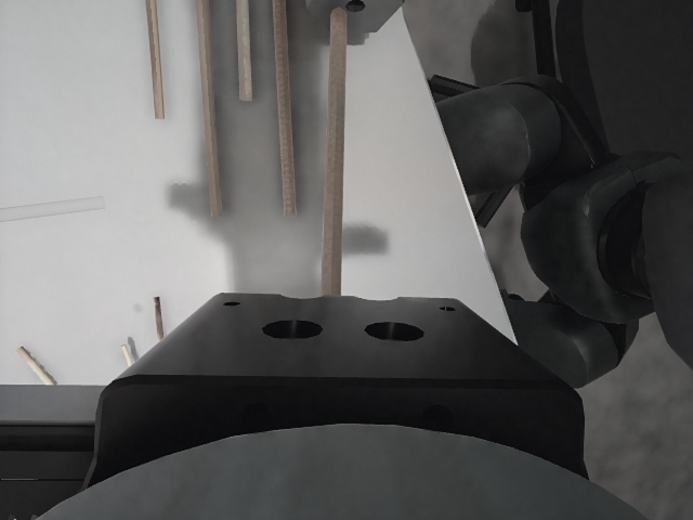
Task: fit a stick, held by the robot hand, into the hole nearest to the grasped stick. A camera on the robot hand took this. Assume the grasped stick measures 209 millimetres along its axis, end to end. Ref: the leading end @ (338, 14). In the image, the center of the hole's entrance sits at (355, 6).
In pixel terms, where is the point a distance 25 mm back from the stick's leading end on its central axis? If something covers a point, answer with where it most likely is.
(337, 58)

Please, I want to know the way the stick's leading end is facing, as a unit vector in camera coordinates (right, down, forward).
[0.01, -0.95, 0.31]

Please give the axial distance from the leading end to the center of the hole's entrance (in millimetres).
3.4 mm

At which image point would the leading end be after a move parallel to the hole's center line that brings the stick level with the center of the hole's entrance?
(338, 6)

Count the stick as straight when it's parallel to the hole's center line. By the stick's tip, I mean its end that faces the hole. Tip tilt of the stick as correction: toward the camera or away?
As correction, the tip should be tilted 13° toward the camera.

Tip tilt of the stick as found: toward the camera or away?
As found, the tip is tilted 13° away from the camera.

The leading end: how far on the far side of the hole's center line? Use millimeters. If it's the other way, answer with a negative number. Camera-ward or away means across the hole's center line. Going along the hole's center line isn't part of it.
-0.5

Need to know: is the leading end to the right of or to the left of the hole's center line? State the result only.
Left

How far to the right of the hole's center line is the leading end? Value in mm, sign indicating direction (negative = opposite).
-7.7

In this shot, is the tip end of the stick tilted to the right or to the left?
It's tilted to the right.

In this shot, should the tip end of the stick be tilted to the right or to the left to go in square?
It should be tilted to the left.
